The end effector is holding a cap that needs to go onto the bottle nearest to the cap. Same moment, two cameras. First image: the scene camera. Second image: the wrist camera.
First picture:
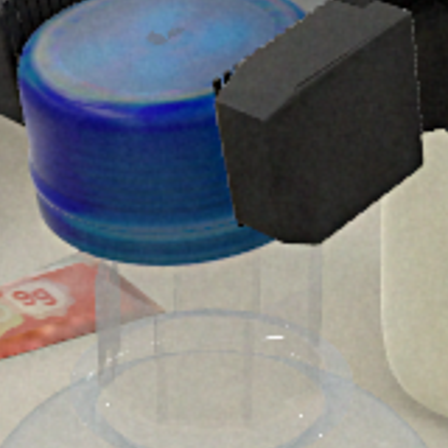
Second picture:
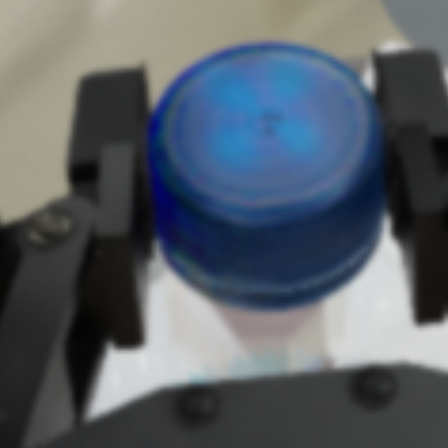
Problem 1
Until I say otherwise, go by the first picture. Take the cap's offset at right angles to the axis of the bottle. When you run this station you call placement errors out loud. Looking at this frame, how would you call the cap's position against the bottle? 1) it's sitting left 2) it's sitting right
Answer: 1

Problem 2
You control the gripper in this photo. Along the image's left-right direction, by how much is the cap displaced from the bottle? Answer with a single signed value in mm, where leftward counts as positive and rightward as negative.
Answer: +2.7 mm

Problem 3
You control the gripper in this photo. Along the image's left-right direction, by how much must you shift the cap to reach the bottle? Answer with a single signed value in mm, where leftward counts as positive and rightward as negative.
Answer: -2.7 mm

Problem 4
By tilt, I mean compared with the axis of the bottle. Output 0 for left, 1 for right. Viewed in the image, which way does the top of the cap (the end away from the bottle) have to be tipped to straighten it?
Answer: 1

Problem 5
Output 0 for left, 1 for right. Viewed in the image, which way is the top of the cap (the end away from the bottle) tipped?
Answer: 0

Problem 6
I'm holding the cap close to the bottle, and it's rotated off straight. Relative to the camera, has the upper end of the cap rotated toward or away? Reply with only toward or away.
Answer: toward

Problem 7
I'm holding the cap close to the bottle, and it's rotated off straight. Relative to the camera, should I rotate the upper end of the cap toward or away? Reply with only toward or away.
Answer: away
